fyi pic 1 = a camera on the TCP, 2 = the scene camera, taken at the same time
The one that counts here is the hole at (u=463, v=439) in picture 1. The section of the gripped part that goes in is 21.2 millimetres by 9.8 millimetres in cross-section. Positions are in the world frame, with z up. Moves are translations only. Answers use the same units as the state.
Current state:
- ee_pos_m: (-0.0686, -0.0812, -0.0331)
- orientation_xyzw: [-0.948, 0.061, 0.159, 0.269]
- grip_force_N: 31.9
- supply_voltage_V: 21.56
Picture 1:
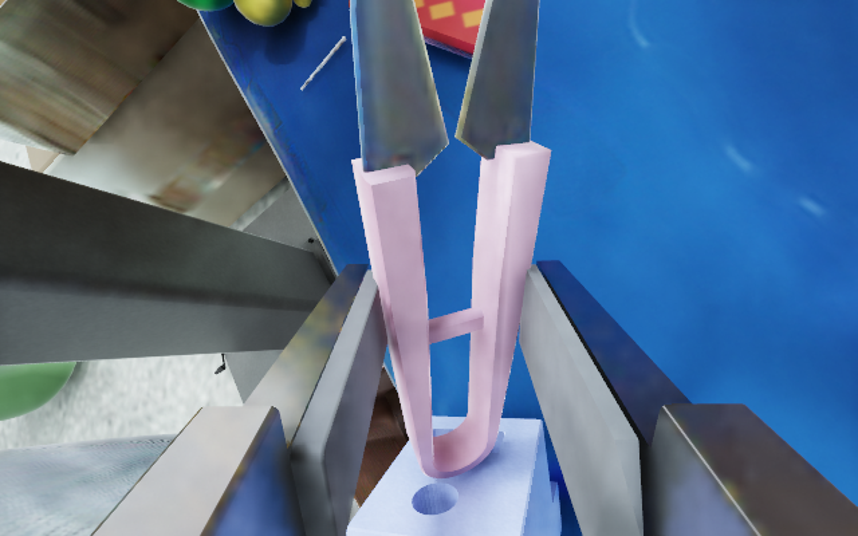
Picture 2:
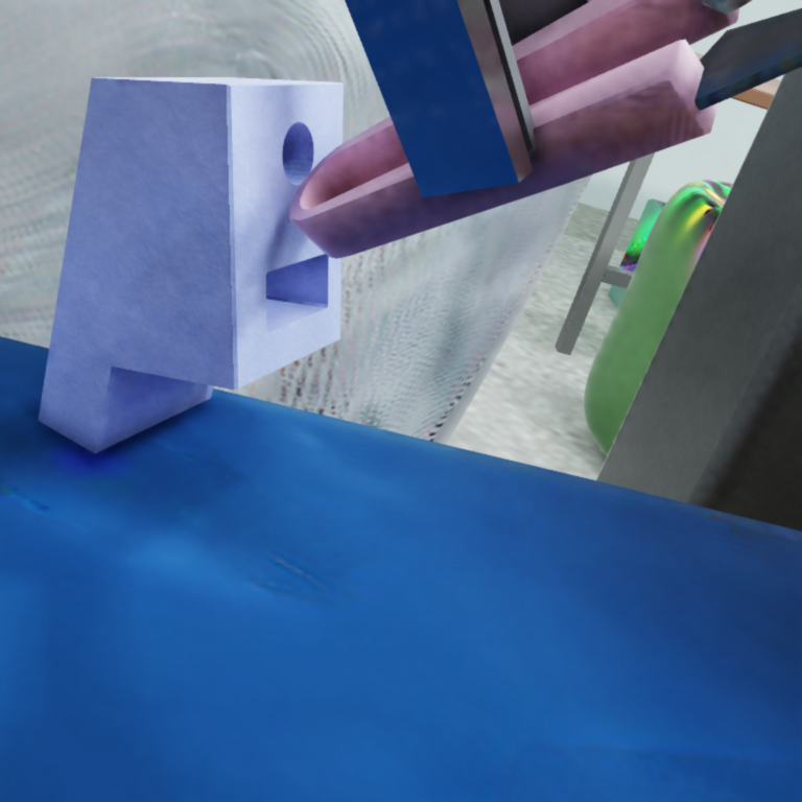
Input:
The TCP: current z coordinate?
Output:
-0.0331 m

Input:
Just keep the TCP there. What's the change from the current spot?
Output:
(0.0000, 0.0000, 0.0000)
